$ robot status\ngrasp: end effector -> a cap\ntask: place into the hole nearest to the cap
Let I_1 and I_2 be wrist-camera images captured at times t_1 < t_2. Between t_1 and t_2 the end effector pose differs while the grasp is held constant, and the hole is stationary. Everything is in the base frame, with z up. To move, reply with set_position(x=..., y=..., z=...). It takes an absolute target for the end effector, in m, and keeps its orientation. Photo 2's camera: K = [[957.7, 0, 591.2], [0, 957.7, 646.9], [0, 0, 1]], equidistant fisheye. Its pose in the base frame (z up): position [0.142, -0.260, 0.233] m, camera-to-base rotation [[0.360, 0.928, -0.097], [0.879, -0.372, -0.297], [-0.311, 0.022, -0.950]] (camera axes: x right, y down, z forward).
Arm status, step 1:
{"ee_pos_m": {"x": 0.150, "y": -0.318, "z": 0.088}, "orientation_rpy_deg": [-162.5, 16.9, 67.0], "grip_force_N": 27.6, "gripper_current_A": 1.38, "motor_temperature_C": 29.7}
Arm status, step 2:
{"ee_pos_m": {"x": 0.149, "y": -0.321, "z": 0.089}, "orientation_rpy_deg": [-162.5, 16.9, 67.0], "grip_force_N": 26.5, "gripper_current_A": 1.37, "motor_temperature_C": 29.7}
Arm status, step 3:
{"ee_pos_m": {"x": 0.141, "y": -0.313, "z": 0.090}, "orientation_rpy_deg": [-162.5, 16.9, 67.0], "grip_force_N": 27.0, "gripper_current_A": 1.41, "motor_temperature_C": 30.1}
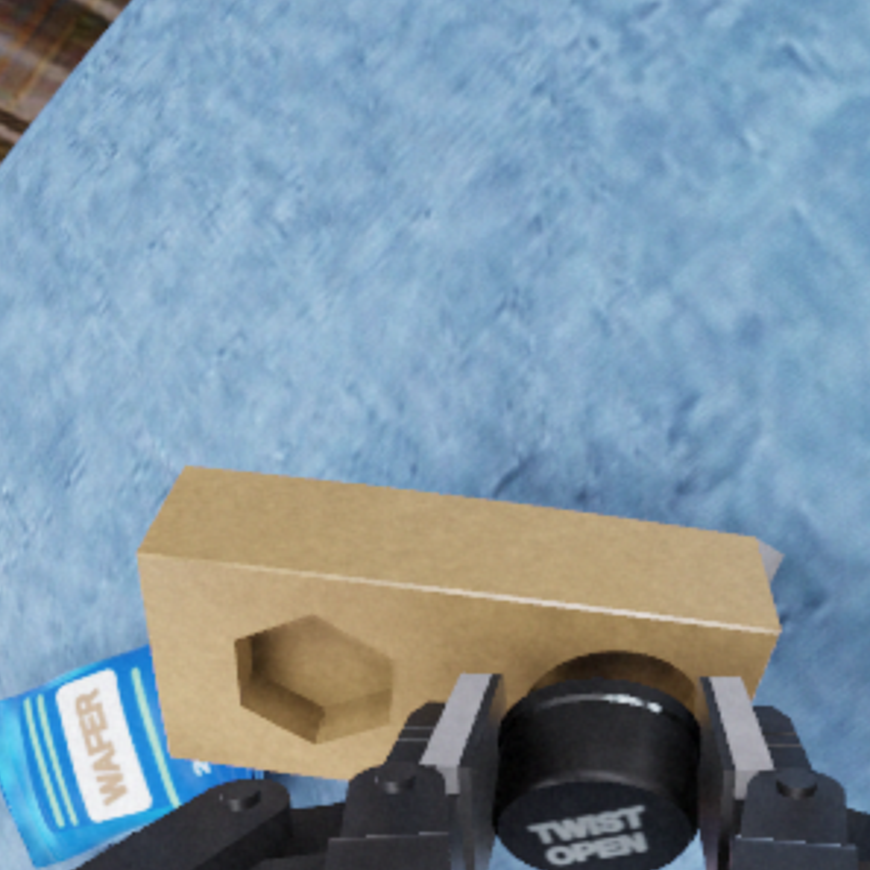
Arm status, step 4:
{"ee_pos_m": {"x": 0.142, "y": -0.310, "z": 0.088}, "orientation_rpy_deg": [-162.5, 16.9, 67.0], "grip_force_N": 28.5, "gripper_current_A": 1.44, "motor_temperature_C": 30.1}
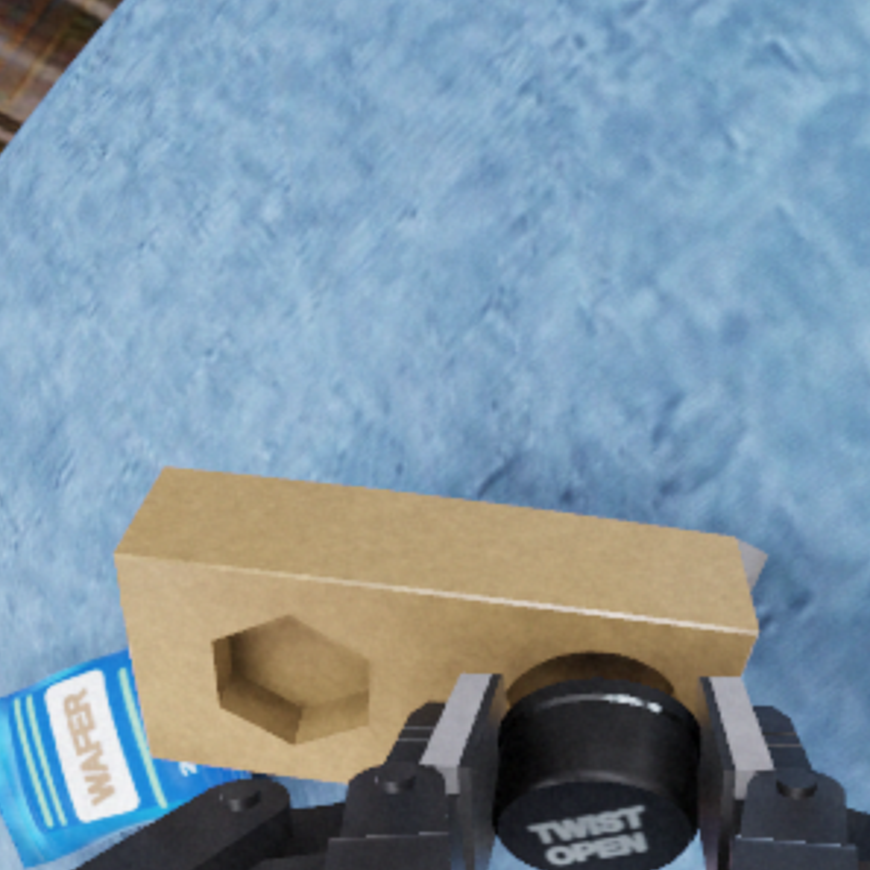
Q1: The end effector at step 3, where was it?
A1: {"x": 0.141, "y": -0.313, "z": 0.090}

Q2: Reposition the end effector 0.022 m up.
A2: set_position(x=0.142, y=-0.310, z=0.110)

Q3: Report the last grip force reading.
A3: 28.5 N

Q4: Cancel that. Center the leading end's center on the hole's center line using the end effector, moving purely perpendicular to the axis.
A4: set_position(x=0.150, y=-0.317, z=0.080)
